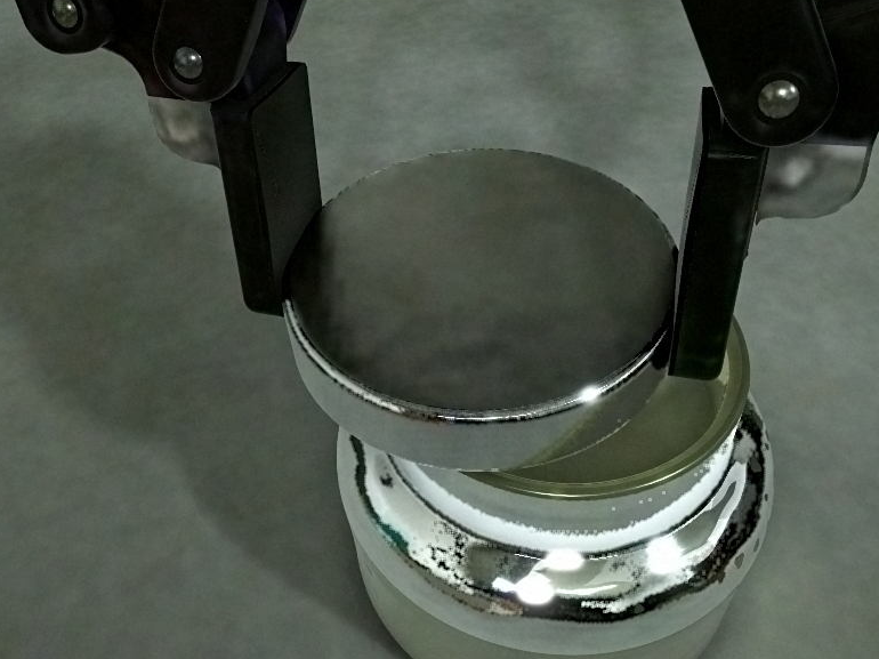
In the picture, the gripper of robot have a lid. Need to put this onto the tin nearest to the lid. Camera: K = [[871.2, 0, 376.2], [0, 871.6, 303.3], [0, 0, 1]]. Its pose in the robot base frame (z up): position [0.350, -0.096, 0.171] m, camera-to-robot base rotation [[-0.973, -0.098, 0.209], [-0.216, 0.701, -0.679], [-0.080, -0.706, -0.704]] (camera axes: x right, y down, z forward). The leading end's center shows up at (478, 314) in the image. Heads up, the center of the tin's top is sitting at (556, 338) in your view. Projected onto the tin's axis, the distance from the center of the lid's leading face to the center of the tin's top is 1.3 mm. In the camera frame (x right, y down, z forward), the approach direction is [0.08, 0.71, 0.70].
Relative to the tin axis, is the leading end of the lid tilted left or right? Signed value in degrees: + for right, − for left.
1

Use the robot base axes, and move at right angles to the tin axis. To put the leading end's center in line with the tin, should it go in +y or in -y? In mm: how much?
+y, 2.4 mm
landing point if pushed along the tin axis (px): (478, 320)

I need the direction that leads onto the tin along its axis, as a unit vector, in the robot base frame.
[0.00, 0.00, -1.00]

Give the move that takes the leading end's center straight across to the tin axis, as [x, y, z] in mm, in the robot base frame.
[-13.3, 2.4, 0.0]
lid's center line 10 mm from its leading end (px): (477, 271)
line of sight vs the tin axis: 43°

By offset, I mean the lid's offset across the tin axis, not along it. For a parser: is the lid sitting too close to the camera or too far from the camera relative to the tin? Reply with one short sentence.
It is too far from the camera.

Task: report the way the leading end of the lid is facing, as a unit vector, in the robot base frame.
[-0.02, 0.00, -1.00]
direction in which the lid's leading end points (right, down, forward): [0.10, 0.71, 0.70]

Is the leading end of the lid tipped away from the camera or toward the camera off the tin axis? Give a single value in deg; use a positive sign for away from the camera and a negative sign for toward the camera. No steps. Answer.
0
